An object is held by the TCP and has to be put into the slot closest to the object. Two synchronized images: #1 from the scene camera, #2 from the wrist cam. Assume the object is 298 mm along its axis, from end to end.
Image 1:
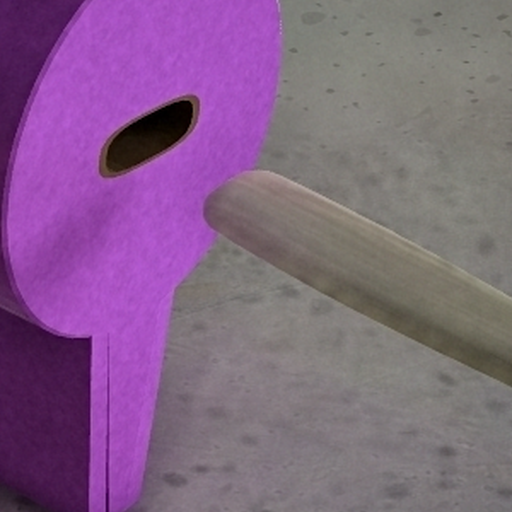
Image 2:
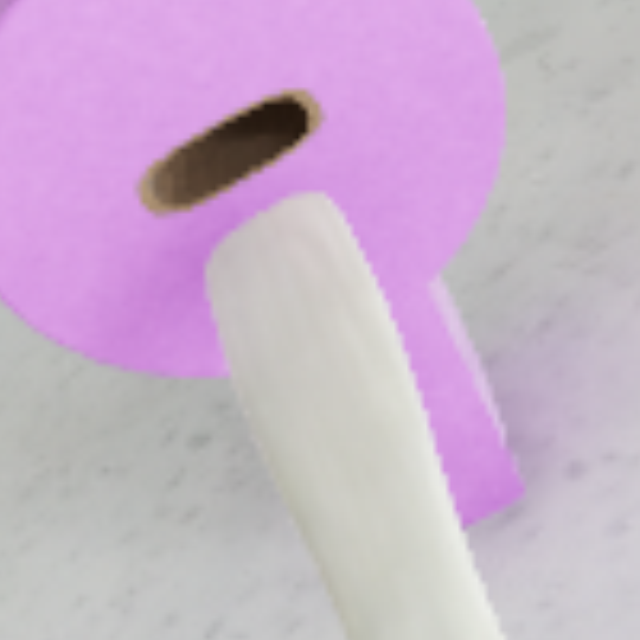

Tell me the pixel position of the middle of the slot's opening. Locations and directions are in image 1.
(150, 136)
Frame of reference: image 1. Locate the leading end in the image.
(223, 189)
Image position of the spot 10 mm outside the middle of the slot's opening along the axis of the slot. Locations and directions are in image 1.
(197, 157)
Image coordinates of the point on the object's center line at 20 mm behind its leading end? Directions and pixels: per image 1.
(321, 242)
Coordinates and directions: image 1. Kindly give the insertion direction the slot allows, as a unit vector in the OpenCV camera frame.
[-0.77, -0.38, 0.52]
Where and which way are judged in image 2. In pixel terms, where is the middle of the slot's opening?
(229, 152)
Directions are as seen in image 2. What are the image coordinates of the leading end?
(264, 223)
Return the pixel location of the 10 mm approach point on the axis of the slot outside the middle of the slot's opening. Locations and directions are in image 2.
(236, 185)
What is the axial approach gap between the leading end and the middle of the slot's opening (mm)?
15.1
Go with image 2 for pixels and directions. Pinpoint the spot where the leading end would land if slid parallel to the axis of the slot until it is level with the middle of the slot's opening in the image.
(252, 171)
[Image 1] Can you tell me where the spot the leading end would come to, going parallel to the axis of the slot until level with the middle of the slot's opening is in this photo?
(151, 156)
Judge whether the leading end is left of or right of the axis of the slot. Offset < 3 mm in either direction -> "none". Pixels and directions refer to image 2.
none
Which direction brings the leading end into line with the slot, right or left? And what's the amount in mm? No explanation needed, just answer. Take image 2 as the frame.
2.3 mm left
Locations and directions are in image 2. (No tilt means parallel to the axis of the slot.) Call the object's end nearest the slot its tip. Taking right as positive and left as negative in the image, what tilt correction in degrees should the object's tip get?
3°
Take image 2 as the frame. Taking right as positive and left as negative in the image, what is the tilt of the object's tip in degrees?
-3°
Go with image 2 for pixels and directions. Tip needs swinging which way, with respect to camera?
Away from the camera.
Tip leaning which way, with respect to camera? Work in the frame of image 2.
Toward the camera.
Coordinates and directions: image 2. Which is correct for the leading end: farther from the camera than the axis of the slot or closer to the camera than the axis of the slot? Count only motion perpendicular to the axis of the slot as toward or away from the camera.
farther
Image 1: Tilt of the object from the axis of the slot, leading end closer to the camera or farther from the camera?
closer
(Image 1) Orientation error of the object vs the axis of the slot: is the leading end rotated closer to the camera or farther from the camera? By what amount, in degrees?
4° closer
